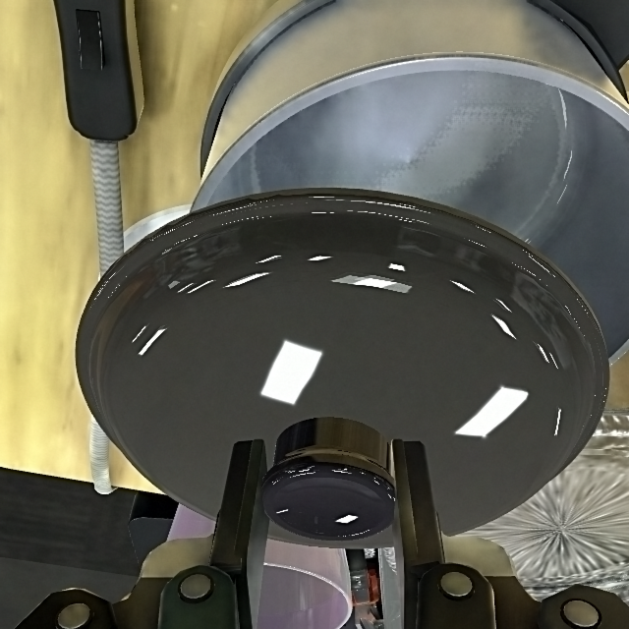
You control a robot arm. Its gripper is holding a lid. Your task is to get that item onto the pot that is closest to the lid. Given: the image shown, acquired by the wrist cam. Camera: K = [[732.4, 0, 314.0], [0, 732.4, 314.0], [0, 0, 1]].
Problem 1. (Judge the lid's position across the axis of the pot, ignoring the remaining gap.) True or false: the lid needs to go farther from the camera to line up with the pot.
False
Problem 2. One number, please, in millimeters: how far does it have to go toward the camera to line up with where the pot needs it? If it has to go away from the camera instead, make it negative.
+7.3 mm
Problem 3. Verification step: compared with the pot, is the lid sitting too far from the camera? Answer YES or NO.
YES
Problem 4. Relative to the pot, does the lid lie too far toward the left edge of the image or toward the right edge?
It lies too far toward the left edge.
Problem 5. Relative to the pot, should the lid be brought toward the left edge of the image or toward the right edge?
It should be brought toward the right edge.
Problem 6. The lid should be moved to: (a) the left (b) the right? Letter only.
b
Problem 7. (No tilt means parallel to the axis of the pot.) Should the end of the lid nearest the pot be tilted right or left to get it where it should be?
left
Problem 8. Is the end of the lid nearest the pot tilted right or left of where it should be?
right
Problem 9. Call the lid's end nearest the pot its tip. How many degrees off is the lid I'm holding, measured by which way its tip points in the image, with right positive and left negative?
4°
